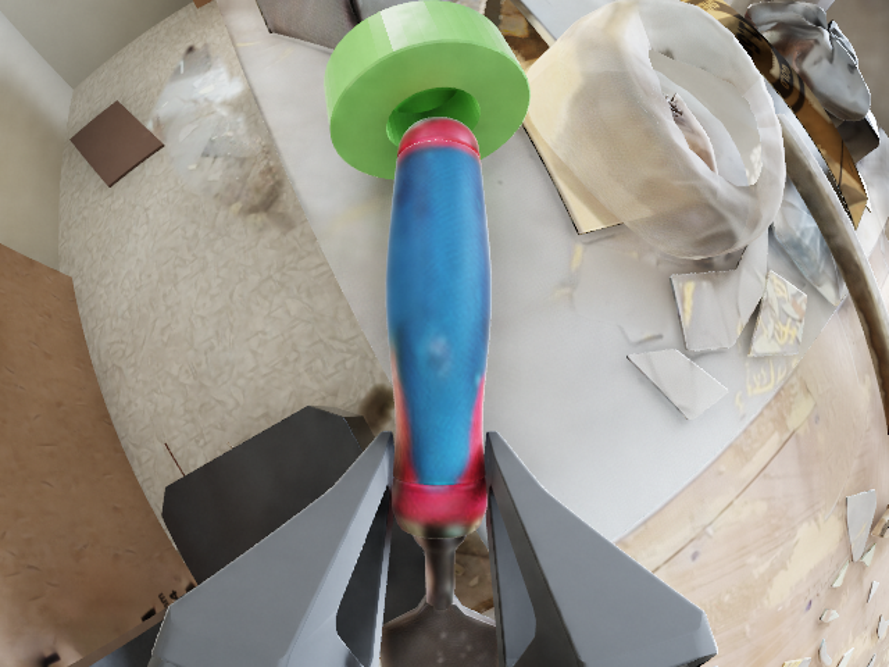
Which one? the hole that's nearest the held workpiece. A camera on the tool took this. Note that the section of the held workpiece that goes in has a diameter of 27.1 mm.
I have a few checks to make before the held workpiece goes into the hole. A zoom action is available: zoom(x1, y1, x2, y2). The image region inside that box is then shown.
zoom(230, 0, 690, 460)
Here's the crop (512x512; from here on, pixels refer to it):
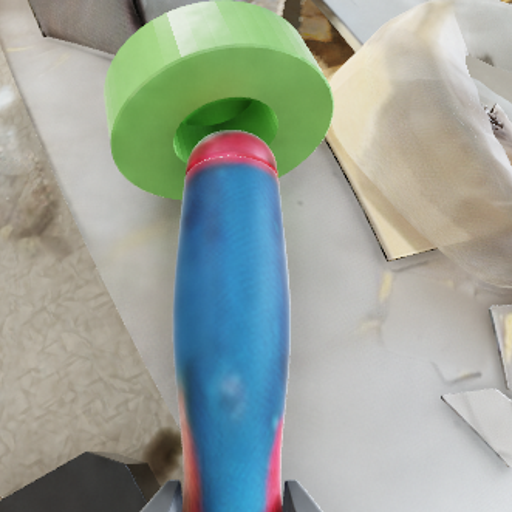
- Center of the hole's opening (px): [226, 135]
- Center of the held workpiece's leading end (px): [231, 149]
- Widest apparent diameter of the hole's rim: 107 px
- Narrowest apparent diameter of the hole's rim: 68 px
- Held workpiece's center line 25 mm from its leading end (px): [231, 222]
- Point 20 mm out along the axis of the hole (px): [243, 186]
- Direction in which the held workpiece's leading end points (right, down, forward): [-0.01, -0.99, 0.15]
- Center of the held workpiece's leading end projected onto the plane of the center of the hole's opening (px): [226, 135]
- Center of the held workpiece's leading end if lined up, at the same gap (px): [231, 150]
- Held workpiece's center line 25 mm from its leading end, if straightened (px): [254, 217]

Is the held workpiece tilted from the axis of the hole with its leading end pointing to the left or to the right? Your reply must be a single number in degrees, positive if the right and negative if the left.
14

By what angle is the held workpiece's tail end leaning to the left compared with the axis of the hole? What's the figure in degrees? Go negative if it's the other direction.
14

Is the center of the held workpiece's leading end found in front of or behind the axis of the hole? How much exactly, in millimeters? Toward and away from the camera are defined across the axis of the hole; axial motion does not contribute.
0 mm
